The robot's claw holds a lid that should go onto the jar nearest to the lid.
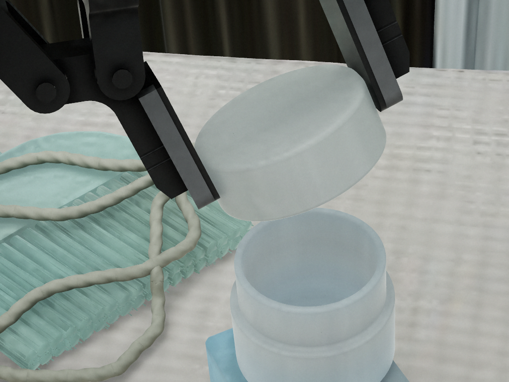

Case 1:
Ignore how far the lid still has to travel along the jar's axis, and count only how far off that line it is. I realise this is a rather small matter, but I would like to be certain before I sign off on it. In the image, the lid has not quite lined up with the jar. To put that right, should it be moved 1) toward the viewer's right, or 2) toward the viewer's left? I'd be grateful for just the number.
1

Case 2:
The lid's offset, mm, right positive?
-0.7 mm

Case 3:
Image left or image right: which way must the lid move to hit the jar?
Image right

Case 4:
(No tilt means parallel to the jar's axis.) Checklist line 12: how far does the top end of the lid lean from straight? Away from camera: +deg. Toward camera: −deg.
10°

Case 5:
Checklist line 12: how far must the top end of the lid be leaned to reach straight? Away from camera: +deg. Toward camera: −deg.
-10°

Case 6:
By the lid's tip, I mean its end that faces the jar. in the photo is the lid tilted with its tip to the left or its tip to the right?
right
